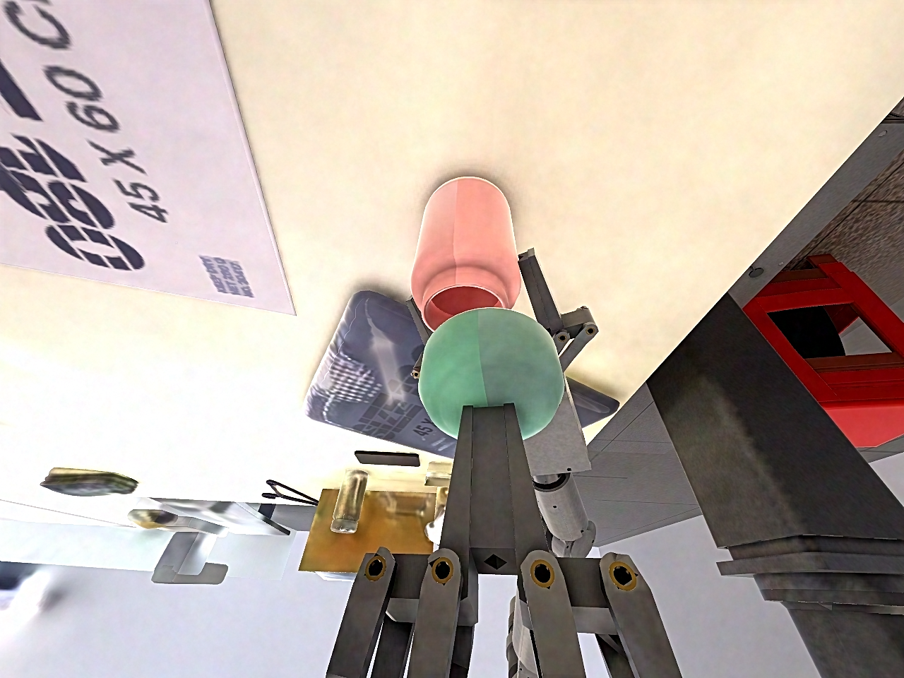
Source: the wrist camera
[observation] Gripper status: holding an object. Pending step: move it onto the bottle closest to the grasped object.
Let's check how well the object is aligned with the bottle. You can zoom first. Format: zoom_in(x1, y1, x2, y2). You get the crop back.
zoom_in(320, 200, 580, 460)
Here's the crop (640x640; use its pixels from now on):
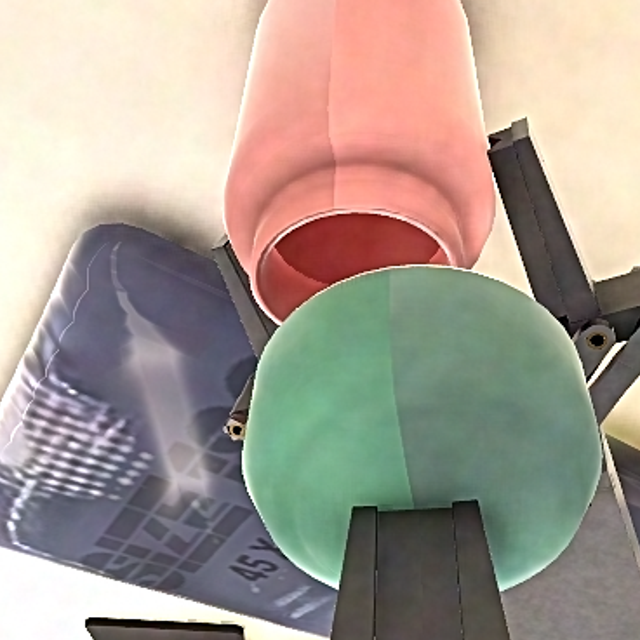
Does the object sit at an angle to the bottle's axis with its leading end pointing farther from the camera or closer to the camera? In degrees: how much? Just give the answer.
farther, 15 degrees
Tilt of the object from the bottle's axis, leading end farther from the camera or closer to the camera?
farther
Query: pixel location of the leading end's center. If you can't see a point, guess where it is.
(414, 395)
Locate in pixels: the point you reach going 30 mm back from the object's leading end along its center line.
(418, 491)
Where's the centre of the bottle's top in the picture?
(355, 283)
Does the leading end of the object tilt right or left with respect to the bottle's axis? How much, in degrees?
right, 1 degree
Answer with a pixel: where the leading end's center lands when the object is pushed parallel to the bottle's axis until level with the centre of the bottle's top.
(410, 279)
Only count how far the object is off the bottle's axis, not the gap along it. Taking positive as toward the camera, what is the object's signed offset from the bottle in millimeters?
+1.3 mm
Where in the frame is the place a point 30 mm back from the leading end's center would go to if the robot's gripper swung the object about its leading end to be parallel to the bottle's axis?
(419, 514)
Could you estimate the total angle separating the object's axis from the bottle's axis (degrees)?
15 degrees
